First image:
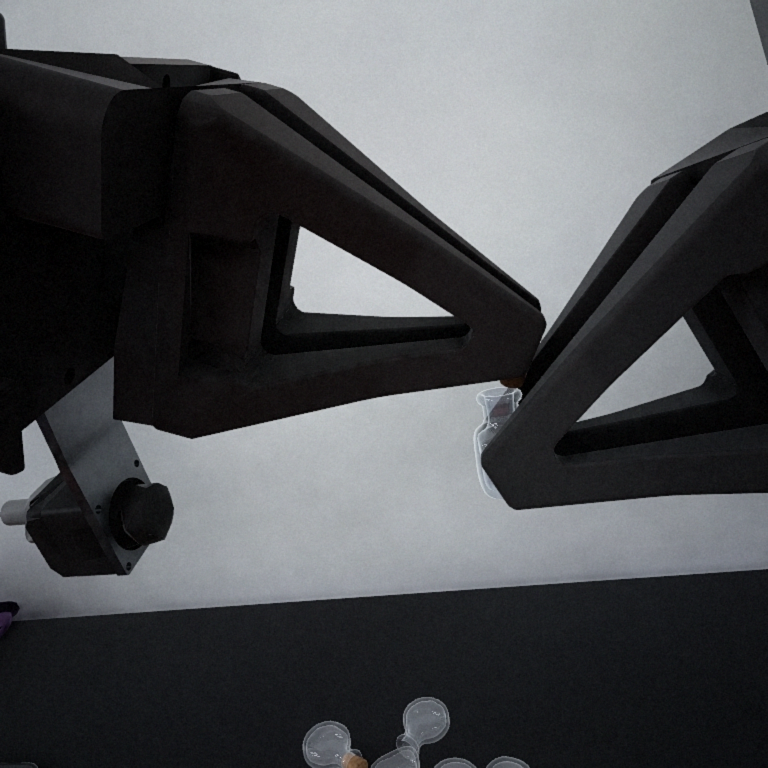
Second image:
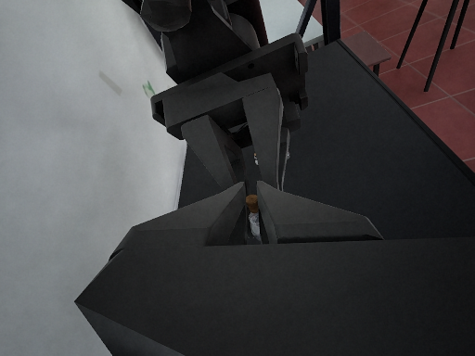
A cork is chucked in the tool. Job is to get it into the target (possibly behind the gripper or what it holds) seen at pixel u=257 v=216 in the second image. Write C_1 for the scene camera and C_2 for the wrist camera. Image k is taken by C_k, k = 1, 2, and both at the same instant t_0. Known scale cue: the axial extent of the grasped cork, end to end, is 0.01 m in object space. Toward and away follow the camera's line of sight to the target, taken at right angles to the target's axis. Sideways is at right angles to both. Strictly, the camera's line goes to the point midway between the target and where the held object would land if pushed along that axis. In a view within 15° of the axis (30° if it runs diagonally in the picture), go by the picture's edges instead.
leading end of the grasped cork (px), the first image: (510, 385)
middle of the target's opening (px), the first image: (498, 392)
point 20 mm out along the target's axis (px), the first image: (489, 306)
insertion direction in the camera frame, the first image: [0.14, 0.97, 0.19]
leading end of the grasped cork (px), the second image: (255, 210)
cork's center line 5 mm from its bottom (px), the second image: (253, 204)
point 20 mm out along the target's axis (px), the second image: (244, 197)
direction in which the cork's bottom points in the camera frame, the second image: [0.28, 0.76, 0.58]
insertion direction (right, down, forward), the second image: [0.38, 0.58, 0.72]
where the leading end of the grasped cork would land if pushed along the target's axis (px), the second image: (255, 211)
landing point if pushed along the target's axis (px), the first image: (511, 390)
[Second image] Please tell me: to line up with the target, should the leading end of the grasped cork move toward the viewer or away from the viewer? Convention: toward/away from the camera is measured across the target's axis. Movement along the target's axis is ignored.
toward
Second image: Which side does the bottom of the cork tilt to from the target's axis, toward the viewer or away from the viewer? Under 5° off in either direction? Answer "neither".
toward
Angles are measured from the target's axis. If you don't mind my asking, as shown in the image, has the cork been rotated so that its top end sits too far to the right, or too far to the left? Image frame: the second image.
Its top end sits 11° too far to the right.
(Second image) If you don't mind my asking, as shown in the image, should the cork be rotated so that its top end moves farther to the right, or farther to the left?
Its top end should move 11° farther to the left.
